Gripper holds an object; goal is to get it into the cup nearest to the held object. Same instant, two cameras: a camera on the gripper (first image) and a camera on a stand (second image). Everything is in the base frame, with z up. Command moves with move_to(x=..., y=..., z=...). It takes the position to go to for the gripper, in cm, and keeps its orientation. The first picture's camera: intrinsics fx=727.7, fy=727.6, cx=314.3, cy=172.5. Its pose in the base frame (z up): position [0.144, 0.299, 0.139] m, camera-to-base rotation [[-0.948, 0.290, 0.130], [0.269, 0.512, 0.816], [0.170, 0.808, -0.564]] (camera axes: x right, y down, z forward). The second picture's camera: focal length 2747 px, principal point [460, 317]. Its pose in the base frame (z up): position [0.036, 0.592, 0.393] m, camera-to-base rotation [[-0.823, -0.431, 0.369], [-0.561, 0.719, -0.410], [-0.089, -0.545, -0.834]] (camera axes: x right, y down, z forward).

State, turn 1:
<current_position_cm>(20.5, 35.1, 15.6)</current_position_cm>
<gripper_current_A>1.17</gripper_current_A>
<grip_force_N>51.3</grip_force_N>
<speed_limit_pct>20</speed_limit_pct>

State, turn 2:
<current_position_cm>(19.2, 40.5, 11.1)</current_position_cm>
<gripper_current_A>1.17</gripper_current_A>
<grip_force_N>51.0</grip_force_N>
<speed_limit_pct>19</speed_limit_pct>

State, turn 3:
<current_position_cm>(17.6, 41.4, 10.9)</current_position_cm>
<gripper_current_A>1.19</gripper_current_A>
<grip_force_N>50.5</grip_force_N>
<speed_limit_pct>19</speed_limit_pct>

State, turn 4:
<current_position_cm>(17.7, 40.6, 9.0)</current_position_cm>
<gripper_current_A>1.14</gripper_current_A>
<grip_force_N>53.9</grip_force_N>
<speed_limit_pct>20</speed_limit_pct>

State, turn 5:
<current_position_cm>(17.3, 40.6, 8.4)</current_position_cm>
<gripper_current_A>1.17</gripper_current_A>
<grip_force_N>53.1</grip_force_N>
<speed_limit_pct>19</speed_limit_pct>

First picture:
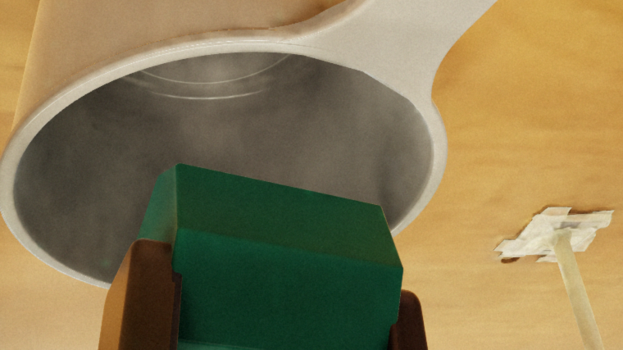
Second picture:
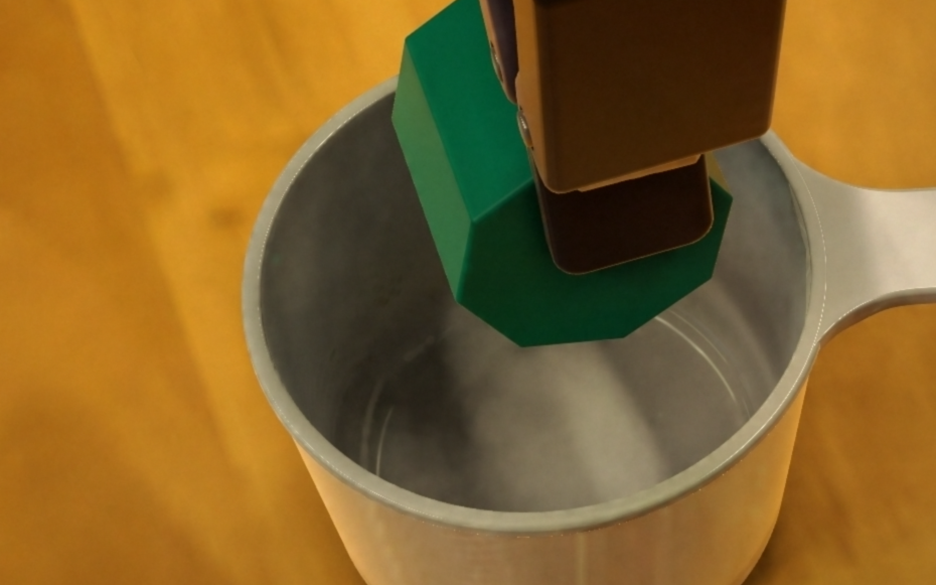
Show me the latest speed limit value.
19%
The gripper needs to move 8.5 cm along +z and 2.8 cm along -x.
move_to(x=14.5, y=40.6, z=16.9)
